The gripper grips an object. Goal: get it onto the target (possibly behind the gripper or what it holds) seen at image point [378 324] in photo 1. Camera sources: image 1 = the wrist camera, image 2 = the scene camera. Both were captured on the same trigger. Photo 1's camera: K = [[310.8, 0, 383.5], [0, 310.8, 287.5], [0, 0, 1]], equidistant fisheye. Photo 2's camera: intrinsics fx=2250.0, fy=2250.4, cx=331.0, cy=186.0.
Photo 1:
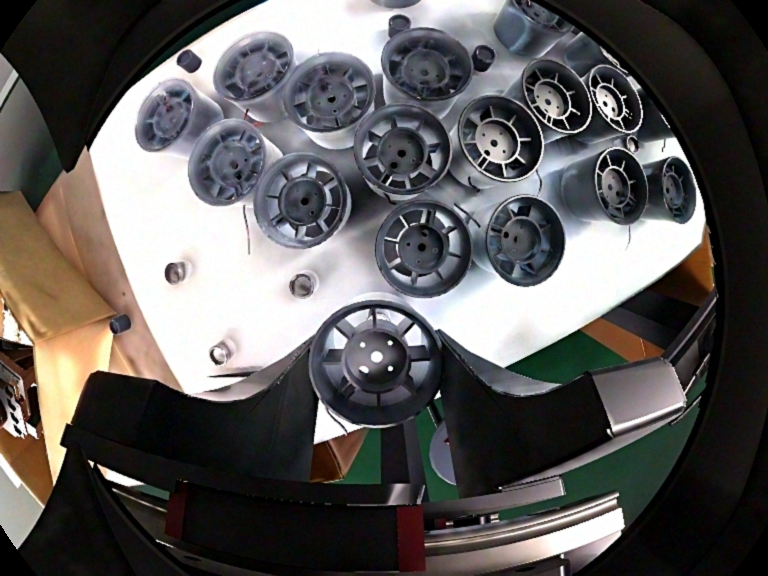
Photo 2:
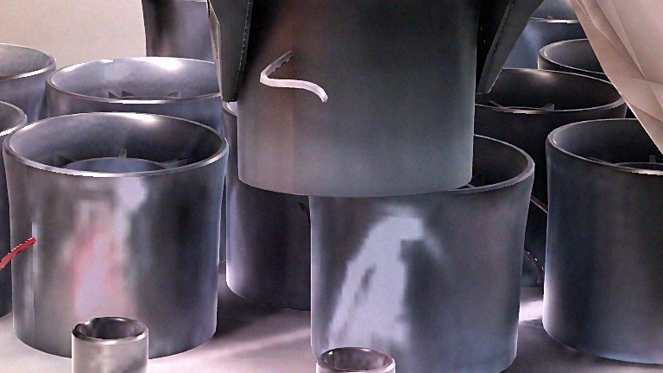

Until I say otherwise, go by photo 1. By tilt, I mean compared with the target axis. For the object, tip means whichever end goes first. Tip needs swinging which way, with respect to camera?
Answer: Toward the camera.
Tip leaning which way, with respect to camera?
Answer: Away from the camera.
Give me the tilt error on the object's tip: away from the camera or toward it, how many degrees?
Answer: Away from the camera, 6°
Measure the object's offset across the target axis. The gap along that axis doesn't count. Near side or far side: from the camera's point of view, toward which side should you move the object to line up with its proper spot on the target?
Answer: Far side
